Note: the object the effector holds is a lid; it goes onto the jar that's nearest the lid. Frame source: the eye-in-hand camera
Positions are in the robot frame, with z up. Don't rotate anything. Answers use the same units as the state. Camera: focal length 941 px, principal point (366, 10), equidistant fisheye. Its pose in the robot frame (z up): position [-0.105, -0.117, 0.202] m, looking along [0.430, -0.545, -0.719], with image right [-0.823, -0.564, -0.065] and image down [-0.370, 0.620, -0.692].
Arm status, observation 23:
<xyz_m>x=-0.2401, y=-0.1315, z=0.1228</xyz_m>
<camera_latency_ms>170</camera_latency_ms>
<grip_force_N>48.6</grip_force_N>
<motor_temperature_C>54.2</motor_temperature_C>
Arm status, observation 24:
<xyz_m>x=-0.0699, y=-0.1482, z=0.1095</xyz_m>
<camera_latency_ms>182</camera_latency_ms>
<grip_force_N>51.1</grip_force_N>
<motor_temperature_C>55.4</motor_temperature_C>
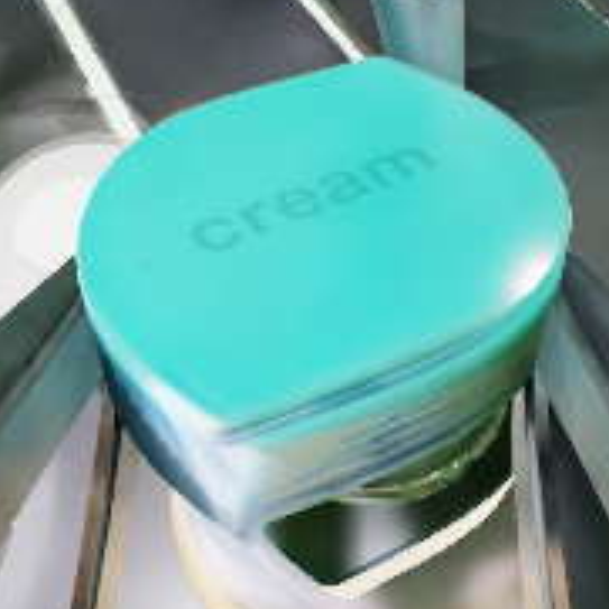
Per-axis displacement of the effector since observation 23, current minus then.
x=0.1702, y=-0.0167, z=-0.0133
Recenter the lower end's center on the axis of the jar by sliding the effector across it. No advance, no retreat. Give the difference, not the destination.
x=-0.0013, y=-0.0048, z=0.0000
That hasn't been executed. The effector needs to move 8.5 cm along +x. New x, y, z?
x=0.0151, y=-0.1482, z=0.1095
